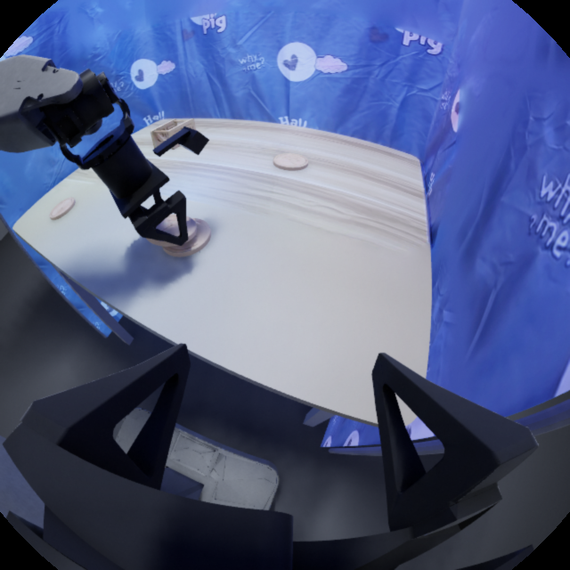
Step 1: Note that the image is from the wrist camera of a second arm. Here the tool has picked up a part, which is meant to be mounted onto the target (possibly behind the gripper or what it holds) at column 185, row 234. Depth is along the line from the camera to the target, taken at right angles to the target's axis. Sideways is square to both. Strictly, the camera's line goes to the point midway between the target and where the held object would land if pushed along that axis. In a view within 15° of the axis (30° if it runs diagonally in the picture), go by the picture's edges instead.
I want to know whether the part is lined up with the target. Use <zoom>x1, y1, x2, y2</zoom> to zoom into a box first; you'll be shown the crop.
<zoom>130, 180, 250, 300</zoom>
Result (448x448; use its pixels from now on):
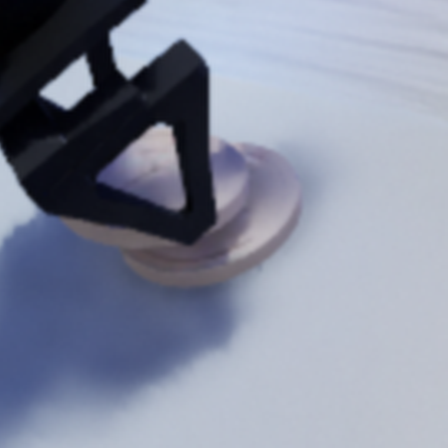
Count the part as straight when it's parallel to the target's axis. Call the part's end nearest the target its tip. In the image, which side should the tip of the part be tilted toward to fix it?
Right
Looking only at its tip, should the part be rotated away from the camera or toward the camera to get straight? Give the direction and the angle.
Away from the camera, 4.9°
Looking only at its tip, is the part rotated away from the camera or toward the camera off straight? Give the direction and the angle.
Toward the camera, 4.9°
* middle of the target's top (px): x=205, y=202
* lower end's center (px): x=152, y=192
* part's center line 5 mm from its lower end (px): x=151, y=181
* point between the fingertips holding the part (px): x=158, y=186
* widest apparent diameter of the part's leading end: 193 px
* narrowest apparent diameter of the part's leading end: 103 px
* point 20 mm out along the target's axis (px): x=193, y=164
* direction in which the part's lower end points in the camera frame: [-0.21, 0.72, 0.66]
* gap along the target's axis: 11.7 mm
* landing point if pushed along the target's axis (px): x=159, y=213
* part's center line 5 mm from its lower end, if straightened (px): x=148, y=182
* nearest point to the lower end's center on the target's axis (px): x=198, y=180
